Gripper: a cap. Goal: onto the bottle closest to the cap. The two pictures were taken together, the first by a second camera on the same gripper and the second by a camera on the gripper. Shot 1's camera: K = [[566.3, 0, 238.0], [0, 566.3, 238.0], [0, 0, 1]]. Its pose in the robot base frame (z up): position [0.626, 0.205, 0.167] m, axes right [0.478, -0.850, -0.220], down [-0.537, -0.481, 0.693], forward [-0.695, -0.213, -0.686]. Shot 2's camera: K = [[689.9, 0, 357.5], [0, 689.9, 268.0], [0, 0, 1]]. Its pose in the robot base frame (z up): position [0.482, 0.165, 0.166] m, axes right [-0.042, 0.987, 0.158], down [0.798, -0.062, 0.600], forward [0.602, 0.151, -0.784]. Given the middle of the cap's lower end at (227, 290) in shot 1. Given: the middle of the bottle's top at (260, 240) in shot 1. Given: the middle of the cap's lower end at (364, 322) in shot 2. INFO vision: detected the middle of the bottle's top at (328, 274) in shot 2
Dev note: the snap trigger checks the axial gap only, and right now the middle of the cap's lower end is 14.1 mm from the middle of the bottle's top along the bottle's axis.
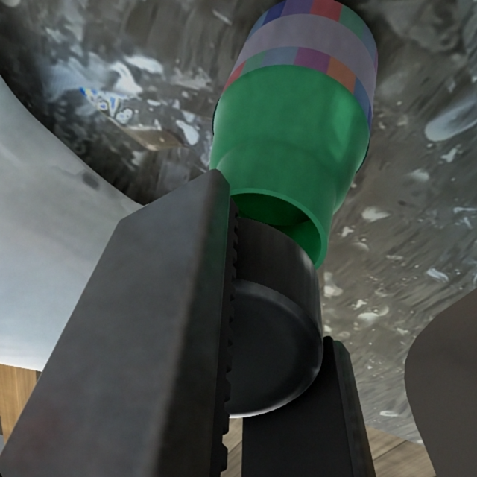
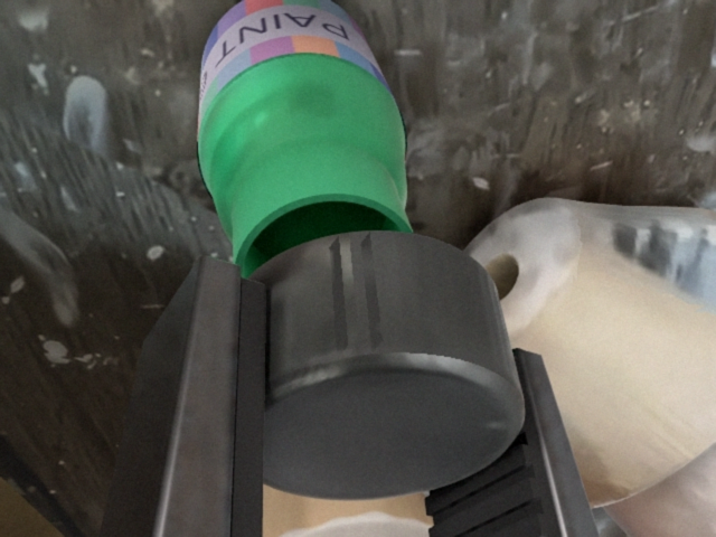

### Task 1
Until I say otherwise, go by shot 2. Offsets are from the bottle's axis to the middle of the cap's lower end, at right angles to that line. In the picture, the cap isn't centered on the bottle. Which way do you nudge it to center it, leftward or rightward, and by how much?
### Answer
Leftward, 3.3 mm
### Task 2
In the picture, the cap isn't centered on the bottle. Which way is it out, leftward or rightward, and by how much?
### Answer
Rightward, 3.3 mm
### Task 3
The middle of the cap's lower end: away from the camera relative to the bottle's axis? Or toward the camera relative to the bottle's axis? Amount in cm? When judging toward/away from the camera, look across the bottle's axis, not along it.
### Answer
0.19 cm toward
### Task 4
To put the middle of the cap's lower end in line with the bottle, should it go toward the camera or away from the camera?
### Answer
away
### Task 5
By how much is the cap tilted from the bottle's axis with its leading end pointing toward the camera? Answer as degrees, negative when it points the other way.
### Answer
+11
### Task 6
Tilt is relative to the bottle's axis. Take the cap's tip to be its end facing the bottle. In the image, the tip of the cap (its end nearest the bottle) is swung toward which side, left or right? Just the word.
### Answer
right
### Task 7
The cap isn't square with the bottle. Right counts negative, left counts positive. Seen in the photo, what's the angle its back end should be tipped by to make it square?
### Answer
-6°
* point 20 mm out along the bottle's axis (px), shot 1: (239, 315)
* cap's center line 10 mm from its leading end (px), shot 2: (370, 388)
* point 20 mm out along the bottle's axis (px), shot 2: (348, 370)
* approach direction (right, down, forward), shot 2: [-0.16, -0.60, 0.78]
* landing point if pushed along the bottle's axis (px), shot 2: (348, 259)
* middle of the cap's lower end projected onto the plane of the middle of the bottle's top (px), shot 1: (242, 240)
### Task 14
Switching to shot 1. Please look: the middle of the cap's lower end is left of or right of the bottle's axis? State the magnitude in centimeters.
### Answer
0.35 cm left
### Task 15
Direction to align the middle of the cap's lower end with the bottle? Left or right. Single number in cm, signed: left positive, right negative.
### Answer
-0.35
